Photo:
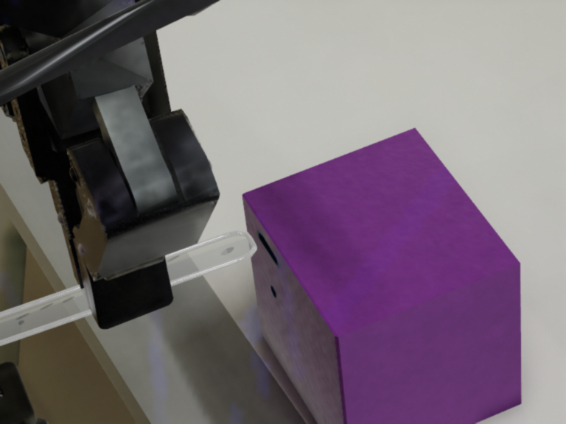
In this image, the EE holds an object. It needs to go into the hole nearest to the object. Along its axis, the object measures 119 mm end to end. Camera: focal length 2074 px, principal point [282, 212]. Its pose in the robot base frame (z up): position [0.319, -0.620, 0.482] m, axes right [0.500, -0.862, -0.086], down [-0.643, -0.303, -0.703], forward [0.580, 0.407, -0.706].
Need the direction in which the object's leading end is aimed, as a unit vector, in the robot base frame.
[0.81, -0.58, -0.02]

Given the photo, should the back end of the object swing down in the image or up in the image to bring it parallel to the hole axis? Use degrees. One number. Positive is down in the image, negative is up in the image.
1

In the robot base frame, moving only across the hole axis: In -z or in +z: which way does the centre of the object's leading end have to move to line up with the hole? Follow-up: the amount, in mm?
-z, 2 mm

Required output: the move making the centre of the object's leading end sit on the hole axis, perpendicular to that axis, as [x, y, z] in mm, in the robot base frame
[-1.8, -2.6, -1.7]

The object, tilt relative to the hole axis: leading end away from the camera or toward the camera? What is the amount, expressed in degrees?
0 deg

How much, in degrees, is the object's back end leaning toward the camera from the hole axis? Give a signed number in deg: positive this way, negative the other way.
0

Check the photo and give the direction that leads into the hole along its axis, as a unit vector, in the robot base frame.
[0.82, -0.58, 0.00]

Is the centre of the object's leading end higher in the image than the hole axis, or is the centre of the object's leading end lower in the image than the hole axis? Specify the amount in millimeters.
higher, 3 mm
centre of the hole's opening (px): [267, 247]
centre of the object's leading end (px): [252, 239]
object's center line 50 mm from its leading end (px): [76, 303]
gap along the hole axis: 3 mm
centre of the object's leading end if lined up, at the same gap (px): [258, 251]
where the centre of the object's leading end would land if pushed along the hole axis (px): [262, 235]
